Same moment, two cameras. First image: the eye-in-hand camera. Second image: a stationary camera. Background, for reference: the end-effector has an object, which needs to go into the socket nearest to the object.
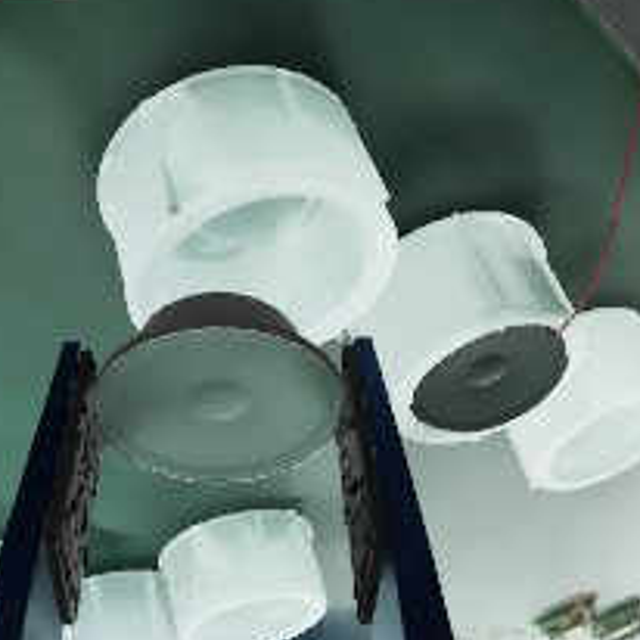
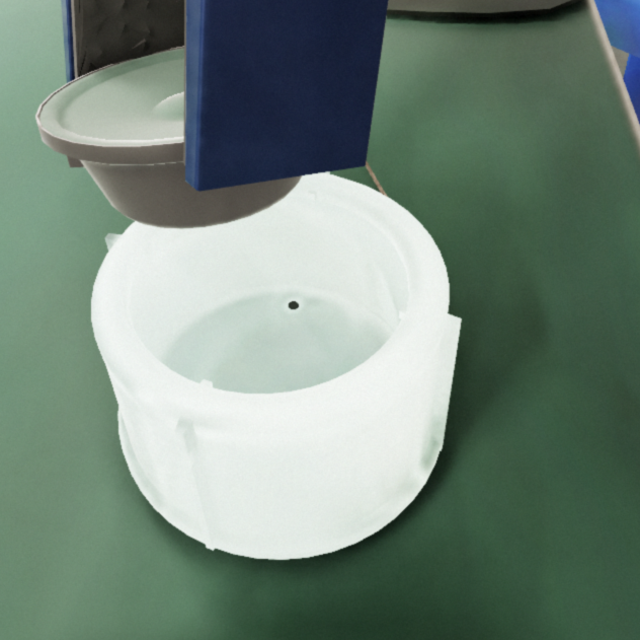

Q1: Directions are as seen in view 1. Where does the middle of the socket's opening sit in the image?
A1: (266, 281)
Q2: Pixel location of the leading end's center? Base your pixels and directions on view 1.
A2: (218, 341)
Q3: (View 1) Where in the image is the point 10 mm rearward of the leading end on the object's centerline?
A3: (218, 376)
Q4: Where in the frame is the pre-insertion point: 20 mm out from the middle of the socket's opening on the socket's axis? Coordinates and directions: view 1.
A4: (288, 350)
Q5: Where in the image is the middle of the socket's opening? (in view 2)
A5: (266, 273)
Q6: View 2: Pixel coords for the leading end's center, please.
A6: (209, 187)
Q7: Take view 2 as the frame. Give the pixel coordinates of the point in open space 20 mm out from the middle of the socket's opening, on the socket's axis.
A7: (256, 184)
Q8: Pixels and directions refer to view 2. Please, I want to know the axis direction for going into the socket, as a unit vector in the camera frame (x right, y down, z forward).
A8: [0.10, 0.77, 0.63]
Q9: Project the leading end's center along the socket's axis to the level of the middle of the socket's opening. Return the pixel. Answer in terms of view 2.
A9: (216, 237)
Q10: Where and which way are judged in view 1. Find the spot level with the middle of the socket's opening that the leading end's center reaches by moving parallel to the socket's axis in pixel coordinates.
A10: (207, 300)
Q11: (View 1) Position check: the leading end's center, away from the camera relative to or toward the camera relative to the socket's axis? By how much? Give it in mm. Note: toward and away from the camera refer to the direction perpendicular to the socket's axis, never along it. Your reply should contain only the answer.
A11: 0 mm
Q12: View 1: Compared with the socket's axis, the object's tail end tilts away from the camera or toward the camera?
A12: Toward
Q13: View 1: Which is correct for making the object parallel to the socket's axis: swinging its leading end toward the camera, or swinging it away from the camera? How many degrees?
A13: 5.7° toward
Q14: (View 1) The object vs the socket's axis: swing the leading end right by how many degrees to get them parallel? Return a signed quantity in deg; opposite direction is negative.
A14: -10.8
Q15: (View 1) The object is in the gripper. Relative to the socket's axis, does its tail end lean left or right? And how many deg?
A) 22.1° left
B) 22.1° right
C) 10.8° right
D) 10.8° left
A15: D
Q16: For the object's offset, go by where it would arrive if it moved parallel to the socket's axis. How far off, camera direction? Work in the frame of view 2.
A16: 11 mm too far from the camera.
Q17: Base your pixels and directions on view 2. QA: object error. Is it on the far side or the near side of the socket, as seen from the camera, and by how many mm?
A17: Far side, 11 mm
